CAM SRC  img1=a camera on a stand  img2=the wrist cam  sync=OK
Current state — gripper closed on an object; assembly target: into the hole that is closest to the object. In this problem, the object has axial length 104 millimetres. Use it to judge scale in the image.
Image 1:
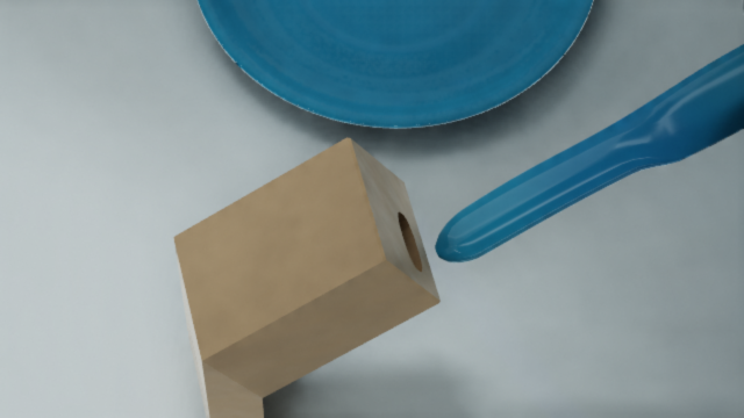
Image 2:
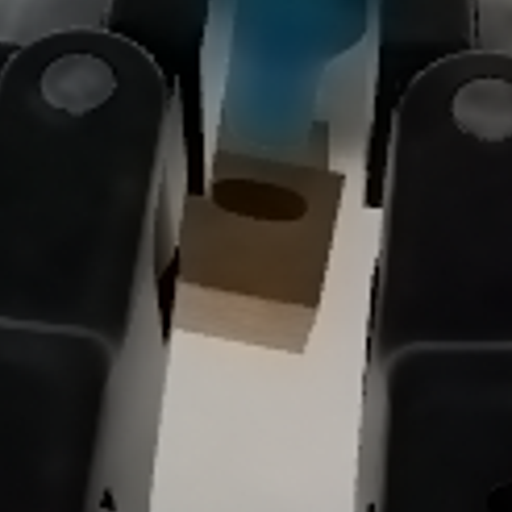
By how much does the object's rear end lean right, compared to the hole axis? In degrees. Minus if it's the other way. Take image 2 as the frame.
1
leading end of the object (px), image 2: [266, 142]
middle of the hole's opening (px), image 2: [258, 200]
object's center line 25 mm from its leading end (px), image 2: [272, 95]
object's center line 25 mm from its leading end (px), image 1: [541, 193]

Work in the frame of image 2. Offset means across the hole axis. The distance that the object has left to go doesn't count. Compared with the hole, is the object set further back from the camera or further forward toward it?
Further back

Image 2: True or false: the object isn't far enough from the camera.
False
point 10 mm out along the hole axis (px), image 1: [452, 218]
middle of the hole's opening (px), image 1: [410, 241]
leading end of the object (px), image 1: [438, 251]

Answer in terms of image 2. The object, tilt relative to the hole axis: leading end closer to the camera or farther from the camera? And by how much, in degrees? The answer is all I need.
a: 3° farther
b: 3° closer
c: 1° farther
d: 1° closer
a
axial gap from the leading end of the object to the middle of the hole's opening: 1.8 mm
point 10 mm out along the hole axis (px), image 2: [259, 182]
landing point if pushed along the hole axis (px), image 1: [430, 255]
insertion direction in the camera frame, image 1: [-0.83, 0.46, 0.31]
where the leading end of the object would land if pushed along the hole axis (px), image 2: [266, 146]

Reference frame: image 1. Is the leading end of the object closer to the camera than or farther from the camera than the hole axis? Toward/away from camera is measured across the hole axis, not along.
farther

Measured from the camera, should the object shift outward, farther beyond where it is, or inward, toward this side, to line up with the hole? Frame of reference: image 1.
Inward
